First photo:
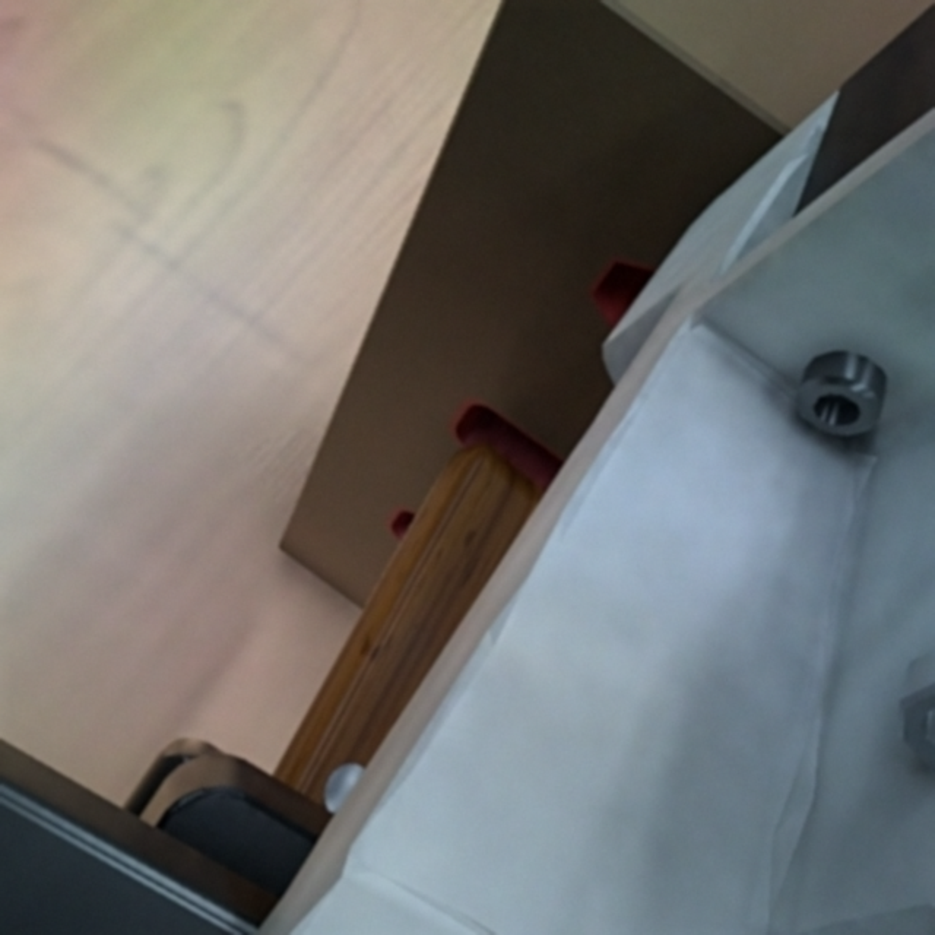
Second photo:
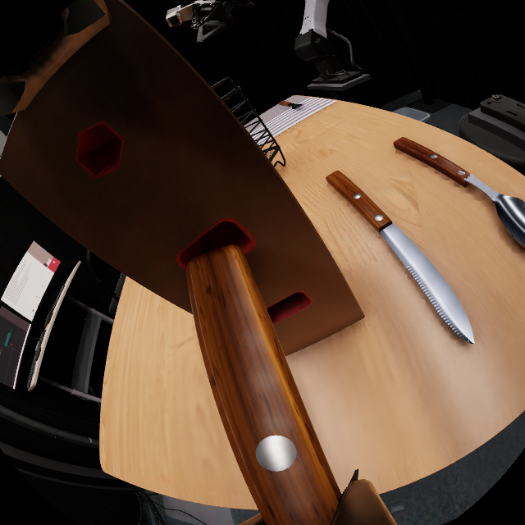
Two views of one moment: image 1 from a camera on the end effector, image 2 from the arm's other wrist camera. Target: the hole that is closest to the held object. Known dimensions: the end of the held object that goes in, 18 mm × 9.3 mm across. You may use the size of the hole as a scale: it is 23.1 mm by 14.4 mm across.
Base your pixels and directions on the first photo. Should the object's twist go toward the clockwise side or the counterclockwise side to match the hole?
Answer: counterclockwise
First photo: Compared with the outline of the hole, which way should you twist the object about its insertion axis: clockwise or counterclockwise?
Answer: Twist it counterclockwise.
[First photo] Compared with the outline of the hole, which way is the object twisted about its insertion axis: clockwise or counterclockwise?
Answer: It's twisted clockwise.
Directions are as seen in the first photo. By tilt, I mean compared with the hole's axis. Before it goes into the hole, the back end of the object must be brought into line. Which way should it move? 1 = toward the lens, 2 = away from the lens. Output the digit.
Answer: 1
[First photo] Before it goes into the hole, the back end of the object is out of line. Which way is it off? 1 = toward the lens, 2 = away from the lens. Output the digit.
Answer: 2
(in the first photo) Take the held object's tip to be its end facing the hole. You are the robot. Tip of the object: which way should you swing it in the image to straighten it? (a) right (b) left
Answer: a
